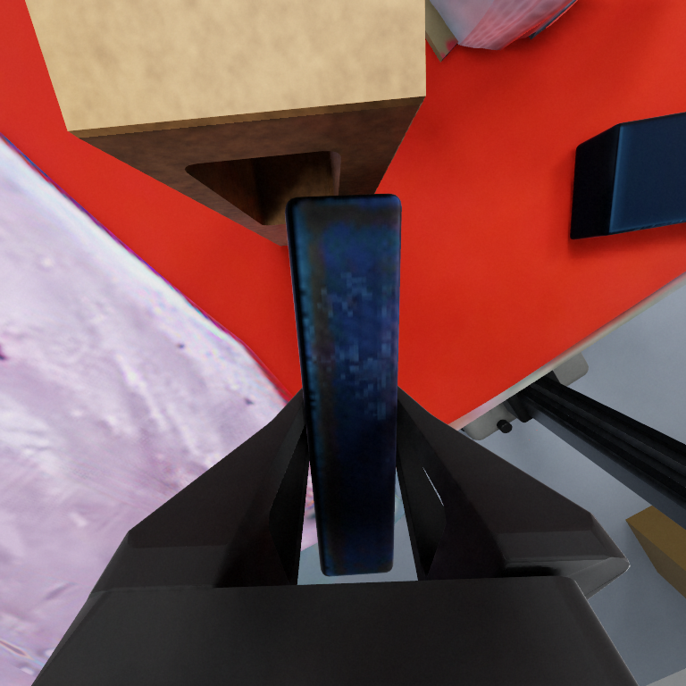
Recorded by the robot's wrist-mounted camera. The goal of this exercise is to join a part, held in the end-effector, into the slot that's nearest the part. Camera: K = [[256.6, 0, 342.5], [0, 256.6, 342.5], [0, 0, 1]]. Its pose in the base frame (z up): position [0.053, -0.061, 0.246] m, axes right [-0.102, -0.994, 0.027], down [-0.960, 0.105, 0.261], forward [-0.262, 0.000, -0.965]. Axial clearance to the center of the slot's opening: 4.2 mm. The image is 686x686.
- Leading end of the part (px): [340, 214]
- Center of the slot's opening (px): [287, 202]
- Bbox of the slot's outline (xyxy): [176, 149, 341, 226]
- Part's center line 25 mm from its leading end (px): [342, 278]
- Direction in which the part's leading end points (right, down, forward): [-0.04, -0.95, -0.30]
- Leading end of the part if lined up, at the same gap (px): [289, 215]
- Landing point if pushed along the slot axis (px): [339, 203]
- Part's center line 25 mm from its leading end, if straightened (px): [346, 278]

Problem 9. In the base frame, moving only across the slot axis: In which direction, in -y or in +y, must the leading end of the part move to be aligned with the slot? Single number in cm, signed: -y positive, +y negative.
-1.91

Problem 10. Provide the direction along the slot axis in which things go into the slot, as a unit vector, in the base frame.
[1.00, 0.00, 0.00]

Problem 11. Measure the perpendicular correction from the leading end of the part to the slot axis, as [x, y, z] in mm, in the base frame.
[0.0, 19.1, 9.1]

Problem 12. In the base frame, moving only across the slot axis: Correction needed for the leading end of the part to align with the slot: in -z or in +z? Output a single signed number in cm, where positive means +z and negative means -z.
0.91

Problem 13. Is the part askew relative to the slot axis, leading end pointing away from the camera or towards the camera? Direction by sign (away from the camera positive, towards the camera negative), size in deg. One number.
-2

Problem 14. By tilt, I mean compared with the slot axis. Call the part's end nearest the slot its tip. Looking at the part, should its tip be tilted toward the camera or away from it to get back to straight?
away

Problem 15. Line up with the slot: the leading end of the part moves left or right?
Left

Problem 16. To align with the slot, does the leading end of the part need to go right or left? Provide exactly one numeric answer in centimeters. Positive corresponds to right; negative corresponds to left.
-1.95

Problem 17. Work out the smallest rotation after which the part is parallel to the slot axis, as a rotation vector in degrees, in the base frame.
[0, 2, 3]

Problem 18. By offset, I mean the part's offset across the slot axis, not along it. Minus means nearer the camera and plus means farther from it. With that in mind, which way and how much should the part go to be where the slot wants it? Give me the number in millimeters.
-8.2 mm

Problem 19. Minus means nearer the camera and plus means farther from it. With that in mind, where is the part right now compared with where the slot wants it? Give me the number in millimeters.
+8.2 mm

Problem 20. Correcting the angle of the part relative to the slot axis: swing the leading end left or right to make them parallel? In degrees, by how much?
3° left

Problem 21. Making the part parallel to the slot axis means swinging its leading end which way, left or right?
Left
